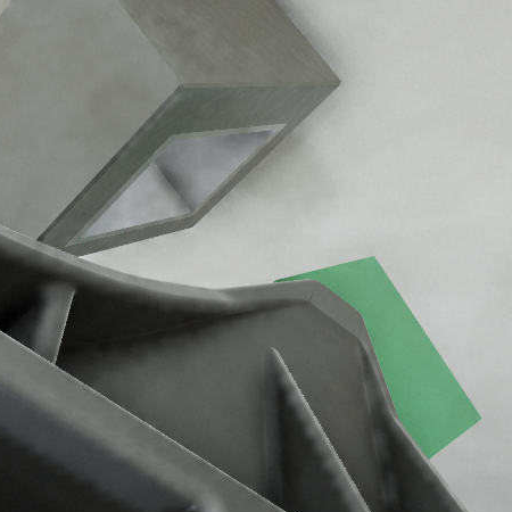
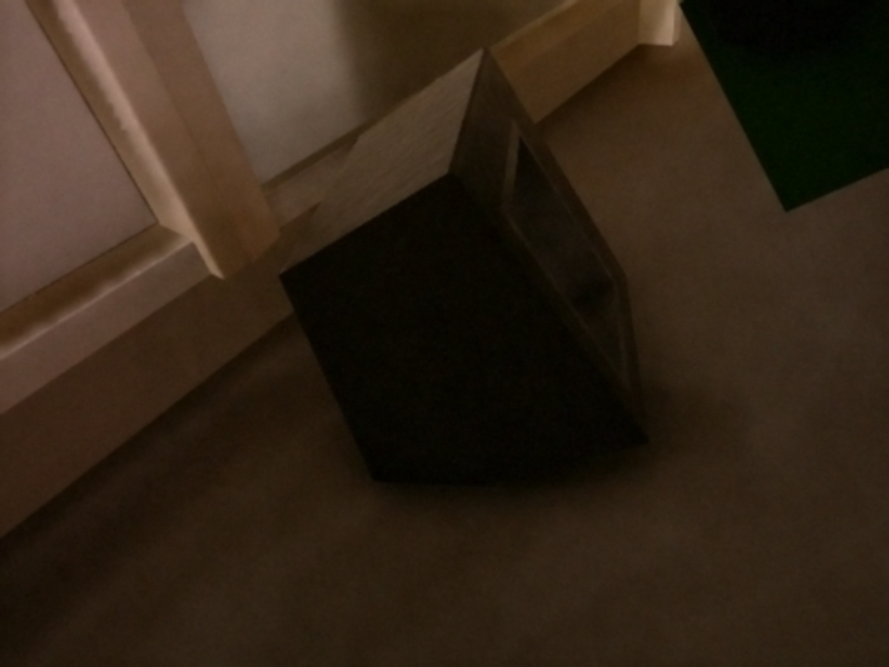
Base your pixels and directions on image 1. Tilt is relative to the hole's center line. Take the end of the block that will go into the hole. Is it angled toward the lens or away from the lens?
Away from the lens
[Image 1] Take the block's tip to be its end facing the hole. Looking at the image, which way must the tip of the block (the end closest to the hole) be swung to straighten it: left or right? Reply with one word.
left
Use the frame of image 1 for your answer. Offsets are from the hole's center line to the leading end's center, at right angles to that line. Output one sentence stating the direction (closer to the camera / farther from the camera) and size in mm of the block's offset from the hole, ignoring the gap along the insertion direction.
The block is 15.4 mm closer to the camera.
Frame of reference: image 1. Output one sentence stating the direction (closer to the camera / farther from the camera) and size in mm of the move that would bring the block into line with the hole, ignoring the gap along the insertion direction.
Move it 15.4 mm farther from the camera.
